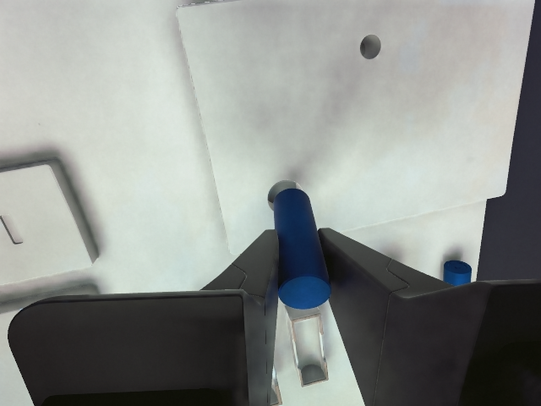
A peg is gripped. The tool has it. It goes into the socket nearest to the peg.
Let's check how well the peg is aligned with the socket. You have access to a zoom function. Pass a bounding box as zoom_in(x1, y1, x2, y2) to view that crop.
zoom_in(220, 120, 420, 320)
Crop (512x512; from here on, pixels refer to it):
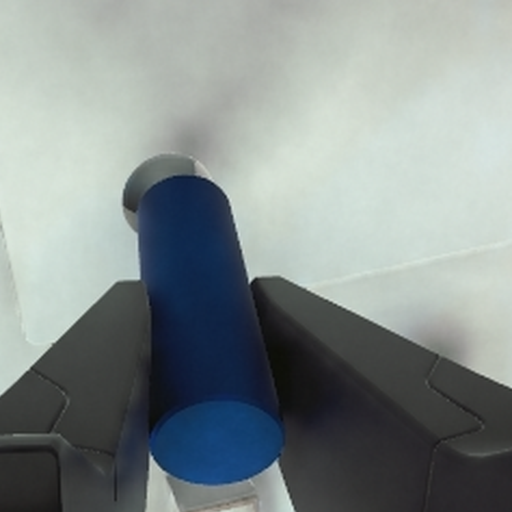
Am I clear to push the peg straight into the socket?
Not yet. Tilt the peg's back end 8° right and 12° up in the image, pivoting on its leading end. Shift the peg 1.8 mm down in the image. Then guide it straight in.
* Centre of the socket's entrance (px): (168, 198)
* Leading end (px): (183, 213)
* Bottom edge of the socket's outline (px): (167, 242)
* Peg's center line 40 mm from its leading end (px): (210, 387)
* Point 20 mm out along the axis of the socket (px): (195, 239)
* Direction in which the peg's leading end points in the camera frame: [-0.02, -0.54, 0.84]
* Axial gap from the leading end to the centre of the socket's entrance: 12.7 mm
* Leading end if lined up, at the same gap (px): (184, 223)
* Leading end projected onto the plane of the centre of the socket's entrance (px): (167, 189)
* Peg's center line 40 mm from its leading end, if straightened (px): (260, 328)
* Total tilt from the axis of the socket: 15°
